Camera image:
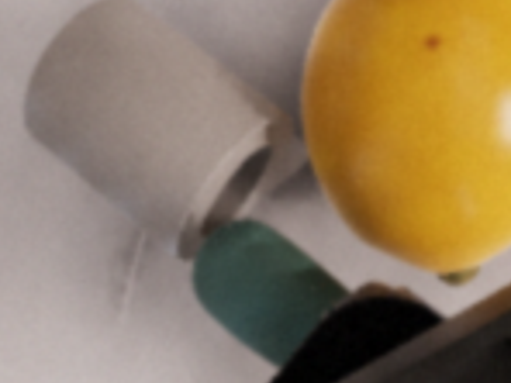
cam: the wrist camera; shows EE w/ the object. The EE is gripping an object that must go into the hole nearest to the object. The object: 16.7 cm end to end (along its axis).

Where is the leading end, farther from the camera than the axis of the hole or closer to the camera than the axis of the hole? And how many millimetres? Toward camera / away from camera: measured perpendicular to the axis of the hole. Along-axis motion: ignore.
Hard to tell from this view: somewhere between 8.0 mm closer and 4.0 mm farther. A closer look or another angle would help.
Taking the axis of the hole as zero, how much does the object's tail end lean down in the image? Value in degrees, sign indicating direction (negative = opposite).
0
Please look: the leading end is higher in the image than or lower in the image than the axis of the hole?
Lower
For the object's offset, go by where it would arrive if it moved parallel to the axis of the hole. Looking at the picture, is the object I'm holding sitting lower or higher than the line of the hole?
lower
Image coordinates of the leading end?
[206, 242]
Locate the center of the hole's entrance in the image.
[236, 192]
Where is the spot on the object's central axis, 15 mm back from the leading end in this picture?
[256, 284]
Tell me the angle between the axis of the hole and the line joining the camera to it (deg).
74
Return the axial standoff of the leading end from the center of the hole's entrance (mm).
2.8
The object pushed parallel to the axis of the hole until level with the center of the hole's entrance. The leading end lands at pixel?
[197, 235]
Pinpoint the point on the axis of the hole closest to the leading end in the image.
[245, 199]
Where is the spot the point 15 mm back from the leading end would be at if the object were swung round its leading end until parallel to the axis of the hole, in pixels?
[257, 284]
